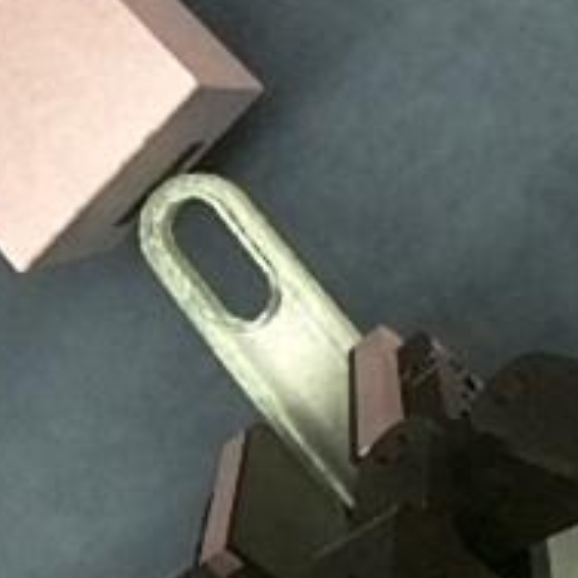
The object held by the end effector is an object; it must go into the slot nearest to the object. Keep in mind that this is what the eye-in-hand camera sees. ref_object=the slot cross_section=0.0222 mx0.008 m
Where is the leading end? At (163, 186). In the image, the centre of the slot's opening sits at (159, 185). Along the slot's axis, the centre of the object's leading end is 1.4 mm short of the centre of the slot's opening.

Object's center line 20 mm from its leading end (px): (231, 274)
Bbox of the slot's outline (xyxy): [110, 141, 207, 228]
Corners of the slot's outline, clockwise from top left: (191, 143), (207, 141), (128, 224), (110, 228)
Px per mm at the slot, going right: 5.5
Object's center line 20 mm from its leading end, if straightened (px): (240, 267)
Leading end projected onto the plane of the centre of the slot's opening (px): (158, 180)
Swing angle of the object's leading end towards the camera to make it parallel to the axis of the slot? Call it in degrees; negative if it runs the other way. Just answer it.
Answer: 1
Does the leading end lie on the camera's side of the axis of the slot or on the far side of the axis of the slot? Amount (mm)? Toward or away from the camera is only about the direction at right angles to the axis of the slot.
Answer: Unclear from this view: probably between 10 mm to the camera's side and 1 mm to the far side. I'd look again from closer, or from another side.
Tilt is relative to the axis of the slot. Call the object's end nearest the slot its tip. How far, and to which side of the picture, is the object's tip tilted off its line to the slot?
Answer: 6° to the right
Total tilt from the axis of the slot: 6°
